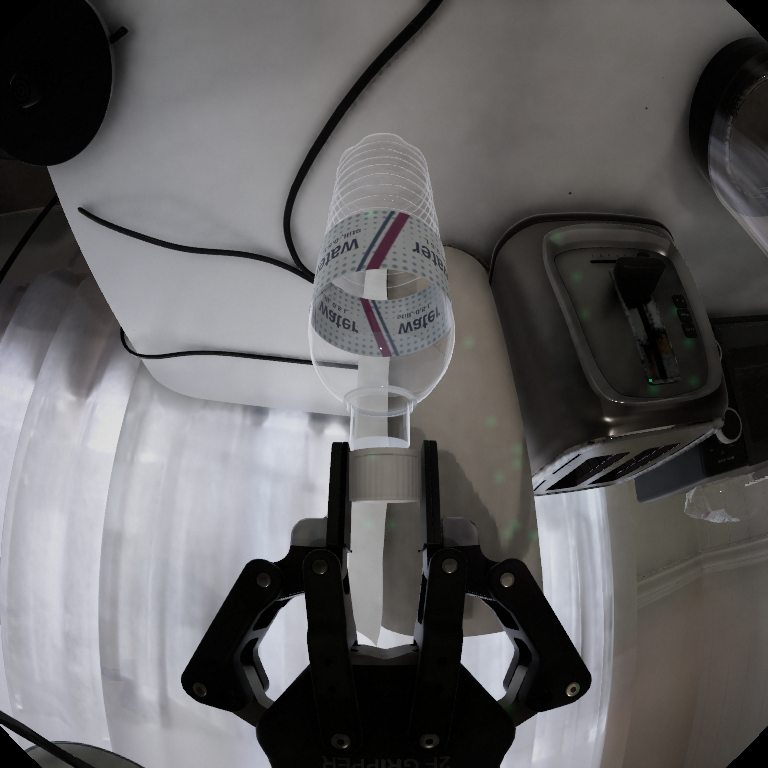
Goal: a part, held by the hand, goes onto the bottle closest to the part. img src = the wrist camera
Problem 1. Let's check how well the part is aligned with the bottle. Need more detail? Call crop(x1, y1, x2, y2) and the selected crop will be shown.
crop(320, 400, 450, 530)
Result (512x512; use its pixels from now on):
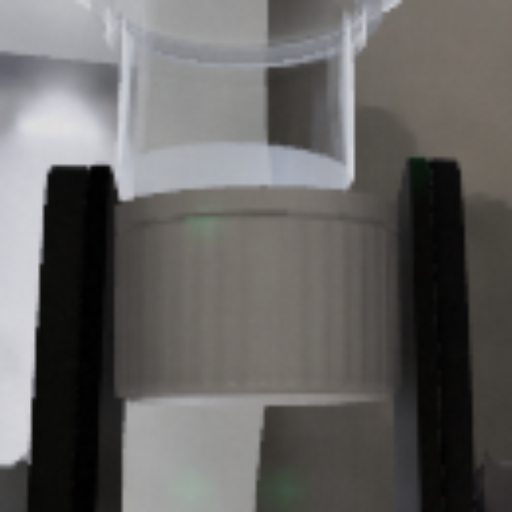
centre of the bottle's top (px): (233,180)
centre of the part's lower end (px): (254,213)
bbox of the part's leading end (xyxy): [112, 185, 396, 236]
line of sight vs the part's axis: 80°
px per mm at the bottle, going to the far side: 3.0
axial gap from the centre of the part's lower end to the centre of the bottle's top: 1.8 mm
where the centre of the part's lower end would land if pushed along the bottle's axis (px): (254,195)
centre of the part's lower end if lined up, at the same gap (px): (233,198)
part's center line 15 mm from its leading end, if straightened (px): (254,366)

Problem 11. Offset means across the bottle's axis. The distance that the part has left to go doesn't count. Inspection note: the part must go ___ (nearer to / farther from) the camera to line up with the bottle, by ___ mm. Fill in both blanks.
Nearer to, 5.1 mm

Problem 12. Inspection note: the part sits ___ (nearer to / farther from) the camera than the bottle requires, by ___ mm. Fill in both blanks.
Farther from, 5.1 mm

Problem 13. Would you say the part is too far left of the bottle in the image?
No

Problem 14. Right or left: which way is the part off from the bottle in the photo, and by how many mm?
Right, 2.0 mm

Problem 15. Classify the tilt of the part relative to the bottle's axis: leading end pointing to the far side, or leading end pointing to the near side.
near side

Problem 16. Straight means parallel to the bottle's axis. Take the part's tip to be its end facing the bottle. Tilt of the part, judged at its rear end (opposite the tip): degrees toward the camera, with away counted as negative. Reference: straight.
-5°
